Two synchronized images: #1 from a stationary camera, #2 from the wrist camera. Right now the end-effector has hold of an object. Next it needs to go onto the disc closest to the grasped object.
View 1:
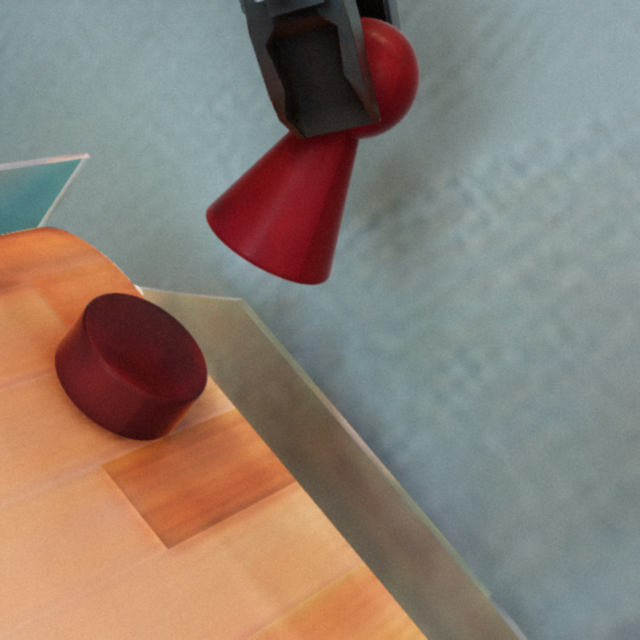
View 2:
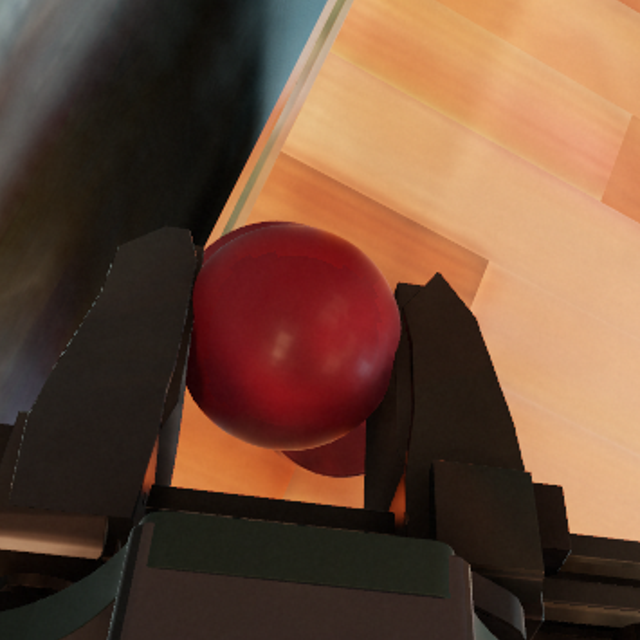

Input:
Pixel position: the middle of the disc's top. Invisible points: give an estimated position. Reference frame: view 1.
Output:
(148, 345)
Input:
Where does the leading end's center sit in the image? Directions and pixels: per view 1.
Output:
(266, 246)
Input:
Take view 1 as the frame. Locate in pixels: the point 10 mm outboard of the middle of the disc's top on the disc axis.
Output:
(166, 322)
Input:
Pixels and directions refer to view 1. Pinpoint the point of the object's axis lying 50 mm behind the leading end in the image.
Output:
(353, 92)
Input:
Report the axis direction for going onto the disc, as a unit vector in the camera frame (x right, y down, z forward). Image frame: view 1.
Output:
[-0.58, 0.65, 0.50]
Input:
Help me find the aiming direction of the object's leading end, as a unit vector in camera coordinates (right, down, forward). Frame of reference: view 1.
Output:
[-0.48, 0.81, 0.35]
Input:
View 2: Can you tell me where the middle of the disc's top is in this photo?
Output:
(344, 387)
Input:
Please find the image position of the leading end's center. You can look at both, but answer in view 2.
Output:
(276, 323)
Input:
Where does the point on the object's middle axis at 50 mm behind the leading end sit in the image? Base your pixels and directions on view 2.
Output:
(289, 335)
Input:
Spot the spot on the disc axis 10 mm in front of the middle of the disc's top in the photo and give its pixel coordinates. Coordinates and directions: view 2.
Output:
(357, 384)
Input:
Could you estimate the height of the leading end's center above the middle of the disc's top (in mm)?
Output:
35 mm
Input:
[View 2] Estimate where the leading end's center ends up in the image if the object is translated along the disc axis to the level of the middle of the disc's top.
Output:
(243, 341)
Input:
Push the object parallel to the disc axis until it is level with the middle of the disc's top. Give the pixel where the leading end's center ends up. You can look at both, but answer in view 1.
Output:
(200, 326)
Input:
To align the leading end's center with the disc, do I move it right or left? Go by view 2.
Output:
right
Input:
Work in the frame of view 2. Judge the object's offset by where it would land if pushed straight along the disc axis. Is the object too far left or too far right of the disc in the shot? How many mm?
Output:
Left, 24 mm
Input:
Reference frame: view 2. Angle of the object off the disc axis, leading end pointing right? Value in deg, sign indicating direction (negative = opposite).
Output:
+10.0
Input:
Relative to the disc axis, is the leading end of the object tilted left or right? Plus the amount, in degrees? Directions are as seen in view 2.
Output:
right, 10.0°
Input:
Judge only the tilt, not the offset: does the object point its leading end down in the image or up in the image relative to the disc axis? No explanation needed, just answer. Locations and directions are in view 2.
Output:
up
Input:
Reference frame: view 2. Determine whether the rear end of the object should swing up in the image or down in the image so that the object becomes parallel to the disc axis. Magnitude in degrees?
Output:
up, 8.8°
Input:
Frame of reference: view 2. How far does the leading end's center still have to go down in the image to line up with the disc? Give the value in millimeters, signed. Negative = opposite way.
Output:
+10
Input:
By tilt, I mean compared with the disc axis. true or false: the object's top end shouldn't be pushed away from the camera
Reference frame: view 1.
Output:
true
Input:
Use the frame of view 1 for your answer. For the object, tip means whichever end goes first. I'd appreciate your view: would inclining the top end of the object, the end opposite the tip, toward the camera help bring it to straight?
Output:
Yes
